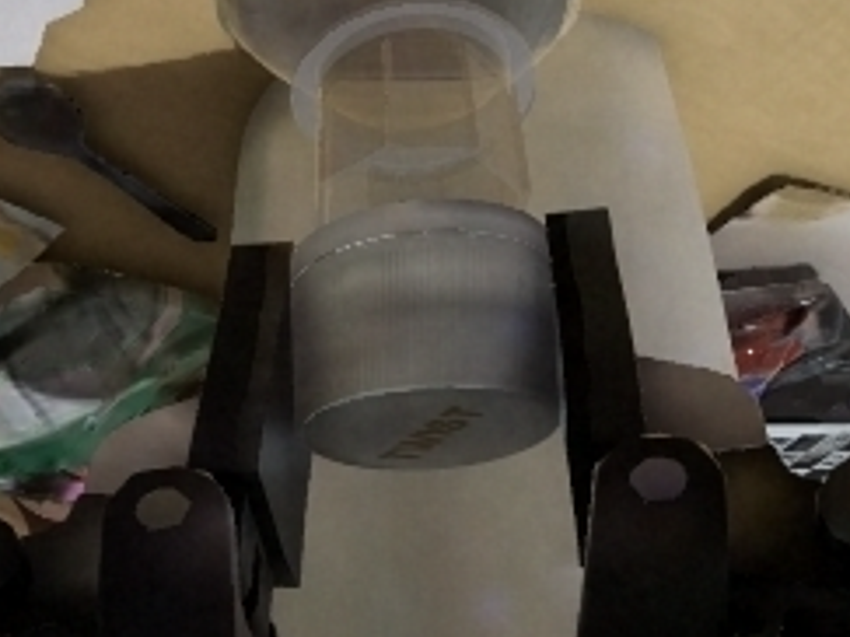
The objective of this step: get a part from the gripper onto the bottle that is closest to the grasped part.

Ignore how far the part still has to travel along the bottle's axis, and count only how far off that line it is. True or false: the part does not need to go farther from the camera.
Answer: True
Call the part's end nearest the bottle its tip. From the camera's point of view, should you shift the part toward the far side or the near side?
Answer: The near side
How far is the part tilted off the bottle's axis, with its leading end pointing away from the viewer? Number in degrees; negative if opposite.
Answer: -10
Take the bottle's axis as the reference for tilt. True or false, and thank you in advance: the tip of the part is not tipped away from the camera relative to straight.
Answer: True
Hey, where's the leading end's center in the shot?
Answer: [421, 263]
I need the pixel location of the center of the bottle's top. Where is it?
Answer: [421, 215]
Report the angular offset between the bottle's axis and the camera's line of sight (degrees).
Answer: 51
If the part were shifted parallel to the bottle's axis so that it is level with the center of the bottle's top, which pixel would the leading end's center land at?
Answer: [420, 233]
